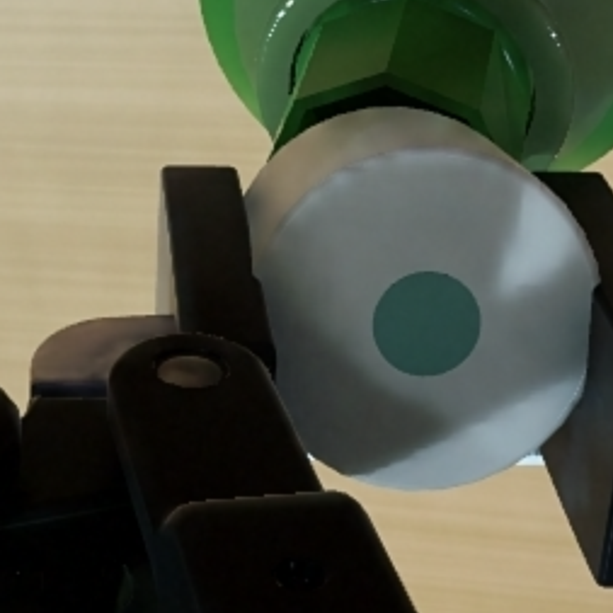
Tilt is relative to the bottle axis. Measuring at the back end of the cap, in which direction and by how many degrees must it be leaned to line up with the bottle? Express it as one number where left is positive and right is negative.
+13°

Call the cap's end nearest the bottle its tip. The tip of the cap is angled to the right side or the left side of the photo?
It is angled to the left side.

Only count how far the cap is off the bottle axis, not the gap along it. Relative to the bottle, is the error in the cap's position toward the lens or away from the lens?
Away from the lens

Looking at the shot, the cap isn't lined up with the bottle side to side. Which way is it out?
Right

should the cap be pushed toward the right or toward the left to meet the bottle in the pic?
toward the left

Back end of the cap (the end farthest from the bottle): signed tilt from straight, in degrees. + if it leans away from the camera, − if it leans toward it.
-23°
